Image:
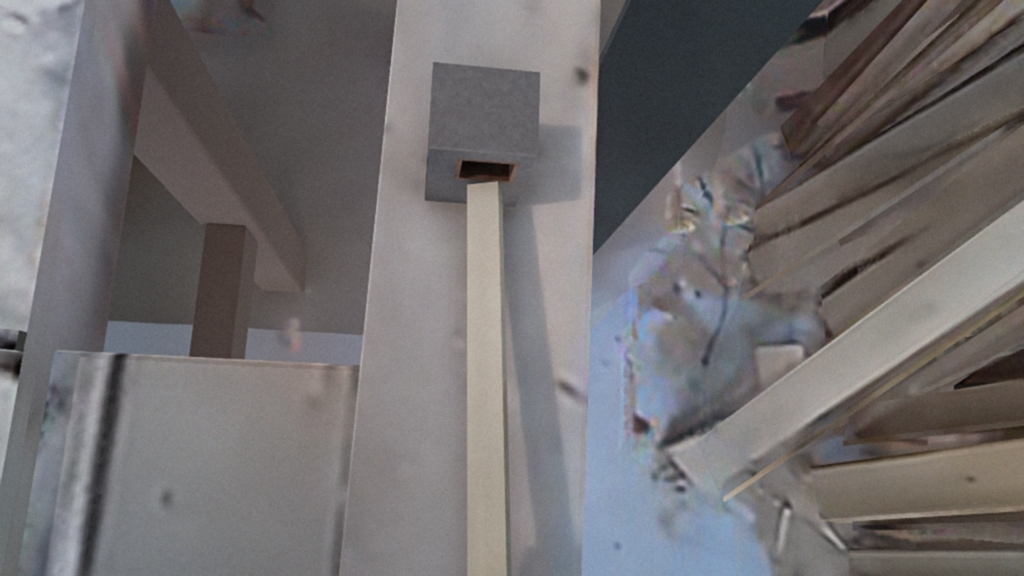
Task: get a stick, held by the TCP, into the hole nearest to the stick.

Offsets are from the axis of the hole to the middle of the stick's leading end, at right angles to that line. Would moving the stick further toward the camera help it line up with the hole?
Yes

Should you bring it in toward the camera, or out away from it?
In toward the camera

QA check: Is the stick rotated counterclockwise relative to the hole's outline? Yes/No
Yes

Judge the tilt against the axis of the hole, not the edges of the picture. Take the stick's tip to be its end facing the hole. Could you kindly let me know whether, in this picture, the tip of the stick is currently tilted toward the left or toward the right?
The tip is tilted toward the left.

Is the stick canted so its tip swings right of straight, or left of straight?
Left

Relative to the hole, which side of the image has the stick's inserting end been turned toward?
Left

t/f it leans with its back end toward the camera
true

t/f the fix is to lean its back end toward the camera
false

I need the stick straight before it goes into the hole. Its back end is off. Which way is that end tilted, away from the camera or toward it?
Toward the camera.
